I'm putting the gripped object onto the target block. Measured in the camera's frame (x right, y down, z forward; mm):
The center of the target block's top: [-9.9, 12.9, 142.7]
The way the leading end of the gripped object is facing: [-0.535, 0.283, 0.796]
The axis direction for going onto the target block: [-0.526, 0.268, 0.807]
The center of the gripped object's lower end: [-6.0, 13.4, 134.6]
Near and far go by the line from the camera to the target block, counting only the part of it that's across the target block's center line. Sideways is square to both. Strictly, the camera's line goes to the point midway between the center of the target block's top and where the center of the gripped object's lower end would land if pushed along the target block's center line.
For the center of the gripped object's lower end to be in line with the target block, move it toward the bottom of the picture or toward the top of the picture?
Up
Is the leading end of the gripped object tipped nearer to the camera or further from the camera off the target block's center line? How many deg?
Nearer, 1.0 degrees
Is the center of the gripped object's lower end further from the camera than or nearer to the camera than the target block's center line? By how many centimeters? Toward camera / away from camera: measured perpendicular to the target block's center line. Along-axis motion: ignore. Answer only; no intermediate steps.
Nearer, 0.2 cm
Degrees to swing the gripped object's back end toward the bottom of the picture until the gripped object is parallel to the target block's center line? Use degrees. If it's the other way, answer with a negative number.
0.7
